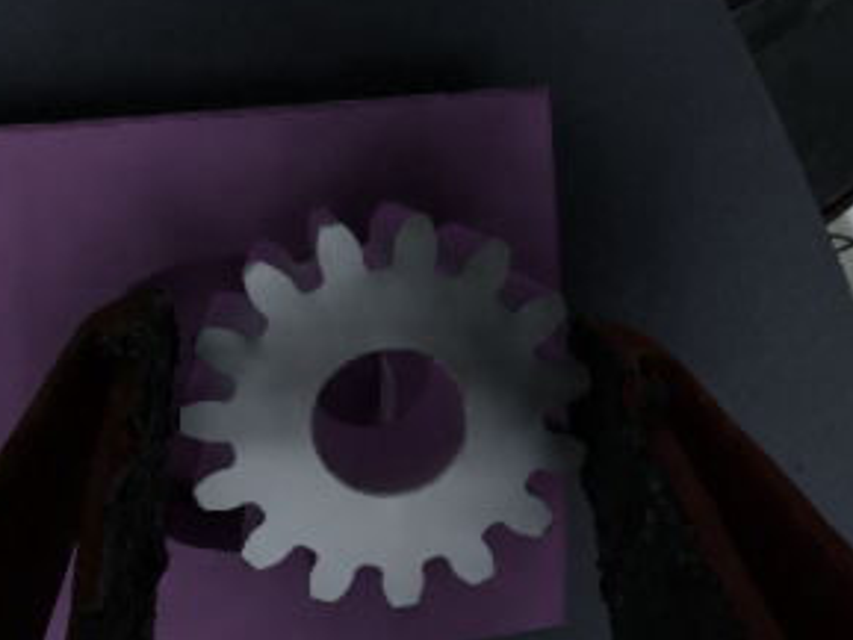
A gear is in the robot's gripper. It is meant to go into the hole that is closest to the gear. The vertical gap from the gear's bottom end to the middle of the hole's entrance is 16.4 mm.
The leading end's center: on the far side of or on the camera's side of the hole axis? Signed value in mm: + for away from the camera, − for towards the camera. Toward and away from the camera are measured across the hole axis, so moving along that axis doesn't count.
-9.6
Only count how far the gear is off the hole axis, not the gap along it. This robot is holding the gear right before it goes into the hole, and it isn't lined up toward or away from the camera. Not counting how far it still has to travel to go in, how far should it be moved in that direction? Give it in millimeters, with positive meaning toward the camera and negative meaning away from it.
-9.6 mm
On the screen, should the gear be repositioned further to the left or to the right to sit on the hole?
It should be repositioned further to the left.
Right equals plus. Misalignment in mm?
18.4 mm
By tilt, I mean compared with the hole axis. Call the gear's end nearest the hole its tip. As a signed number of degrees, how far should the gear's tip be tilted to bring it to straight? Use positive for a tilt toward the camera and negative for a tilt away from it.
+3.6°
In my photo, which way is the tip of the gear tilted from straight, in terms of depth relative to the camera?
Away from the camera
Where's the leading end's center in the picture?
(367, 368)
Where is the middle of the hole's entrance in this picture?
(233, 411)
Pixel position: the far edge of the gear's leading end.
(381, 522)
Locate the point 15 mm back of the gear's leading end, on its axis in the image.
(380, 399)
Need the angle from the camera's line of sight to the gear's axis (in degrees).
14.2
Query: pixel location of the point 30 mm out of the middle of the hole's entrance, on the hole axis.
(225, 496)
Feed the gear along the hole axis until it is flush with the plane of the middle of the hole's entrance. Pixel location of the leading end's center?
(354, 336)
